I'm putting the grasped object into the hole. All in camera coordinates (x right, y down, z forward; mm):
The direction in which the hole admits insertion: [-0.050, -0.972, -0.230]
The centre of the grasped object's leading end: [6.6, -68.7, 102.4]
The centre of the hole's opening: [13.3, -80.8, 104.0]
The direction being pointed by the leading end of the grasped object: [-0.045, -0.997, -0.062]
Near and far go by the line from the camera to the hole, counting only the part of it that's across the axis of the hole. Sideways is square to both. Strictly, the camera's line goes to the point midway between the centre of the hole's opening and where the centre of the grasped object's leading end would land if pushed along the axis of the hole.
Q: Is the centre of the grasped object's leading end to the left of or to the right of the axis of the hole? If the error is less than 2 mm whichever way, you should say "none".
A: Left
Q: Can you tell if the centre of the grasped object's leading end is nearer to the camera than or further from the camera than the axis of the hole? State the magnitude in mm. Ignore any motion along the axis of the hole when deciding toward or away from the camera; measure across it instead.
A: Nearer, 5.0 mm
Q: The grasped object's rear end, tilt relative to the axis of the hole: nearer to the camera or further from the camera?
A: Nearer
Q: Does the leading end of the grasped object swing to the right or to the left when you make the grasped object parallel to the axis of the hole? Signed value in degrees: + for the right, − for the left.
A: 0.8
